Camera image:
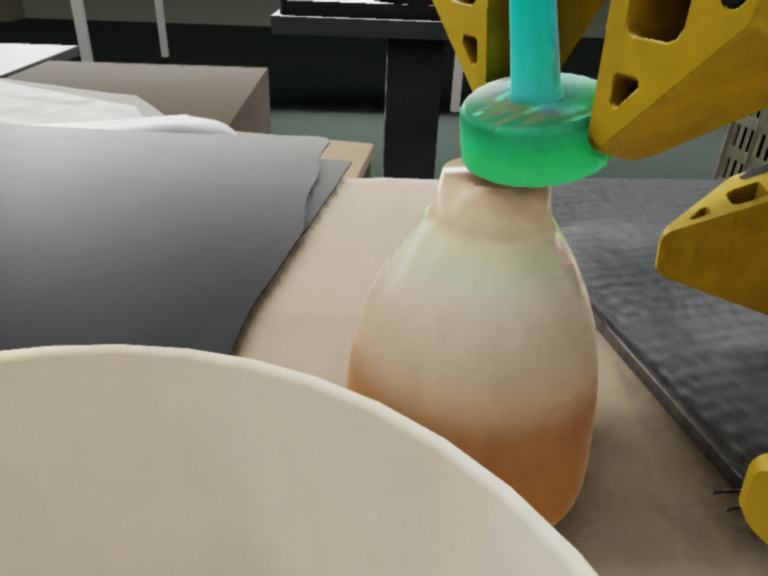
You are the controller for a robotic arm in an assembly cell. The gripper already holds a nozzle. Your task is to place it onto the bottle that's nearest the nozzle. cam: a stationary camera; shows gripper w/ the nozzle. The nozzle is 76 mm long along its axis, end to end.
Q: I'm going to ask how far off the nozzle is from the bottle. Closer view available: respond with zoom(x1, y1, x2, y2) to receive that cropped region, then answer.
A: zoom(390, 0, 710, 320)
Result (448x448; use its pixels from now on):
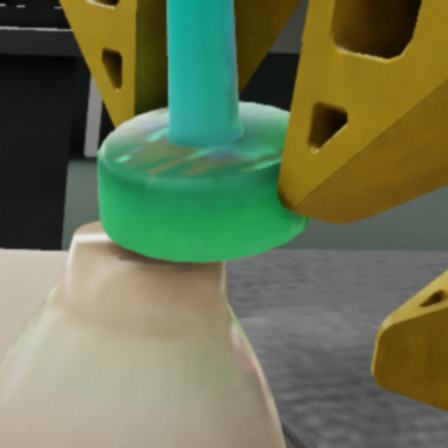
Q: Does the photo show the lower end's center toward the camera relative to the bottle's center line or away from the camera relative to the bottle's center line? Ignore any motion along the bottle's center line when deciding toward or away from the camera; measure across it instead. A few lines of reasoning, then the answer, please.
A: Lower end at [203, 214], bottle at [148, 240]
Gap along the axis ≈ 5.5 mm
Pushed straight on, it lands at [198, 248]
Its miss has a component of 2.5 px toward the camera
Scale that way ≈ 1.98 px/mm
Offset = 2.5 / 1.98 = 1.3 mm
Answer: Toward
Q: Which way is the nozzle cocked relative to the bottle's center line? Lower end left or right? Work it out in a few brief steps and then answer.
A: Lower end at [203, 214]
20 mm back along its center line: [205, 84]
If it were straight, that would be at [225, 77]
The difference has a component of 19.7 px left
At about 7.2 px/mm, that's 19.7 / 7.2 = 2.7 mm
Its back end leans asin(2.7 / 20) = 8° that way, so its lower end points right
Answer: Right
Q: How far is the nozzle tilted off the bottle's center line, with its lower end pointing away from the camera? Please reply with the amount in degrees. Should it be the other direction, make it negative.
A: 11
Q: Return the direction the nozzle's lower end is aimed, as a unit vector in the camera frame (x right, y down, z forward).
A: [0.14, 0.79, 0.60]
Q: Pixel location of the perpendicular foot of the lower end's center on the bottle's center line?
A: [152, 207]
